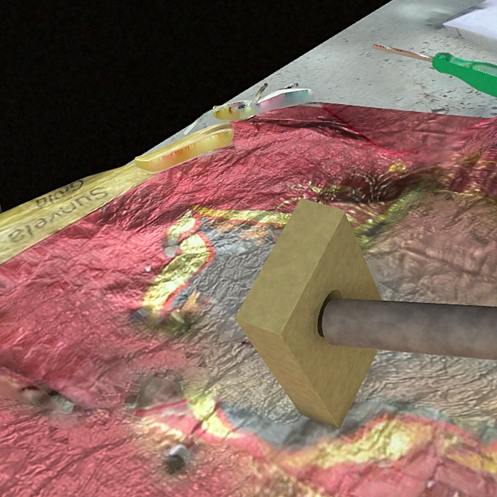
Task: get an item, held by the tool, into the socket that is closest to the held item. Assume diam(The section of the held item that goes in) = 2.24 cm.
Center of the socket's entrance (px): (329, 313)
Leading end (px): (335, 321)
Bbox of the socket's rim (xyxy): [317, 289, 342, 337]
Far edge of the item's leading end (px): (348, 325)
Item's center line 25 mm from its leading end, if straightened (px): (384, 338)
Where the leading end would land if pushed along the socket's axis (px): (324, 318)
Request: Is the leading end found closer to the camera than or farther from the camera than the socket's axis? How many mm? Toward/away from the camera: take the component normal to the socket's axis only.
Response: 4.2 mm closer
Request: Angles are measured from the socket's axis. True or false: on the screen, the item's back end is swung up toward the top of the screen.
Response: True
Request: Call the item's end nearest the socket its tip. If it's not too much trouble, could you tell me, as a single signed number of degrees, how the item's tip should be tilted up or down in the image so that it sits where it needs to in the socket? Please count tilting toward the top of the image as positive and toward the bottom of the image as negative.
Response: +12.4°
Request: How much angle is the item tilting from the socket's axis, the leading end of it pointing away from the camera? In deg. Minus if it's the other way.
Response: 11.6
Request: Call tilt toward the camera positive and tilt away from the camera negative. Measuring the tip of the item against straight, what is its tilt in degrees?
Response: -11.6°
